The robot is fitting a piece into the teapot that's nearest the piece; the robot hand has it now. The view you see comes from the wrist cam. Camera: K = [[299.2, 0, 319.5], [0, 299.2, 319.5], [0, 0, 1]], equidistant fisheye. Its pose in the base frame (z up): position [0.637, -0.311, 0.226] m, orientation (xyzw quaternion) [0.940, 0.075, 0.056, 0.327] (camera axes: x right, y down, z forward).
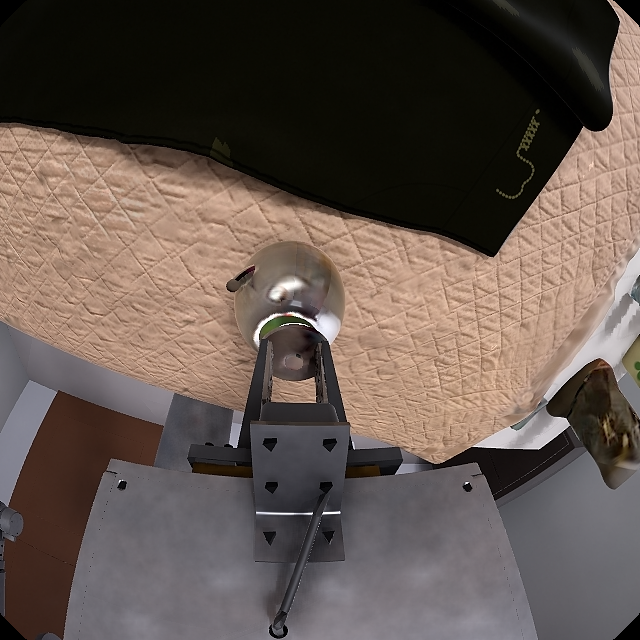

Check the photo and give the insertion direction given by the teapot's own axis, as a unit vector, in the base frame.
[0.00, 0.00, -1.00]
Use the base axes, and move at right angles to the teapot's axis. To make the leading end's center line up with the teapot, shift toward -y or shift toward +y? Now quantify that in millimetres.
-y, 0.5 mm
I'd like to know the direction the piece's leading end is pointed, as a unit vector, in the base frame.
[0.01, -0.07, -1.00]
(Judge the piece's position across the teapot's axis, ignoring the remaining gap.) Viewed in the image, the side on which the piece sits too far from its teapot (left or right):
Right
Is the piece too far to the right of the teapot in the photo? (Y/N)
Y
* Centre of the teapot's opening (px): [288, 339]
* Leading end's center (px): [294, 345]
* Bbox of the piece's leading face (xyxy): [267, 322, 321, 364]
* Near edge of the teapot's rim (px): [288, 315]
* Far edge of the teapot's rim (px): [288, 359]
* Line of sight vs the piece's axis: 40 degrees
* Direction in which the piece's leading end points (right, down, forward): [-0.06, -0.57, 0.82]
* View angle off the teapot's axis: 42 degrees
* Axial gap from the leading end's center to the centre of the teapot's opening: 5.7 mm
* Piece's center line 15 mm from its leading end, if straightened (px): [294, 361]
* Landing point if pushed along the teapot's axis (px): [294, 339]
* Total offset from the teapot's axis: 4.0 mm
